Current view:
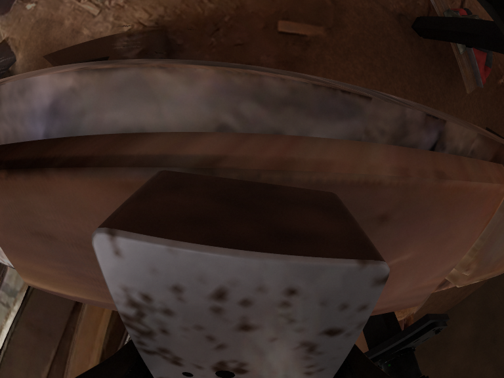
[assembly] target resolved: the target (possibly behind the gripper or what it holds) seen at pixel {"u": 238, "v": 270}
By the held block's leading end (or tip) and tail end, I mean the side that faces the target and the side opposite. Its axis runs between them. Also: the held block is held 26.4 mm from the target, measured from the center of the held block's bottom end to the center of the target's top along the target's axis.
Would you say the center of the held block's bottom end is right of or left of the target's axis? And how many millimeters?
Right, 2 mm
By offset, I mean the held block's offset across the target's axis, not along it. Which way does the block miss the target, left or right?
right
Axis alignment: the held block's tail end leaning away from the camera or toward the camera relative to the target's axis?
Toward
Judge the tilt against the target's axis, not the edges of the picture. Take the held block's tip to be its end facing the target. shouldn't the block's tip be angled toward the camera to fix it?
yes
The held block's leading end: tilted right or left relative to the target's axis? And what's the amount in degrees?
Right, 4°
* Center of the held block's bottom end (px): (244, 315)
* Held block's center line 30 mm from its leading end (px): (241, 376)
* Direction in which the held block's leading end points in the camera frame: [0.01, -0.37, 0.93]
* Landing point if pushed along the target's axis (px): (242, 269)
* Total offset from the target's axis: 2 mm
